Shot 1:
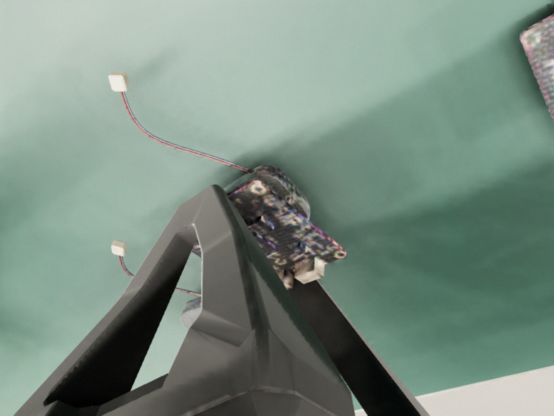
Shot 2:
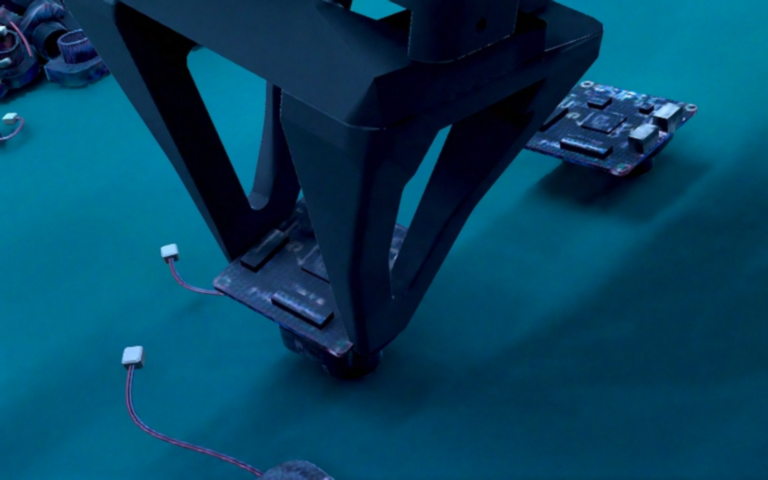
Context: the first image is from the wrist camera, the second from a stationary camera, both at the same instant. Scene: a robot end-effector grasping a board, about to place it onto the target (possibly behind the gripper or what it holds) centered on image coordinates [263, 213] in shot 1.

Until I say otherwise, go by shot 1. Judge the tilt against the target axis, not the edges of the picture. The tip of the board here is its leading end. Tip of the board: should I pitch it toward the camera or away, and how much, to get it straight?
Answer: Away, 12°
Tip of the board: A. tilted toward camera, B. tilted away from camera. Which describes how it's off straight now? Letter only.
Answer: A
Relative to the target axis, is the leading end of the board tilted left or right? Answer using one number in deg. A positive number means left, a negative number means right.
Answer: 5
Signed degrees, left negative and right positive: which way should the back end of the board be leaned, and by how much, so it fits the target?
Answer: -5°
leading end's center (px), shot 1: (256, 239)
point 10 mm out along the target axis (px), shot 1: (258, 234)
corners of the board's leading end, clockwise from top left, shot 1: (165, 229), (258, 176), (348, 250), (255, 286)
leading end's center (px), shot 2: (328, 269)
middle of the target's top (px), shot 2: (338, 311)
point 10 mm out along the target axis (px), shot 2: (330, 276)
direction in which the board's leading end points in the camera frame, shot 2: [0.08, 0.70, 0.71]
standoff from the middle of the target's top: 12.1 mm
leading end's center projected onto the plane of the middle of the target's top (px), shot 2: (338, 312)
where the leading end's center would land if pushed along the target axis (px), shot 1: (263, 214)
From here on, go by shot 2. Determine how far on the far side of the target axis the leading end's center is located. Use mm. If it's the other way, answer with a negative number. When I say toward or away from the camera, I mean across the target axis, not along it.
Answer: -0.3
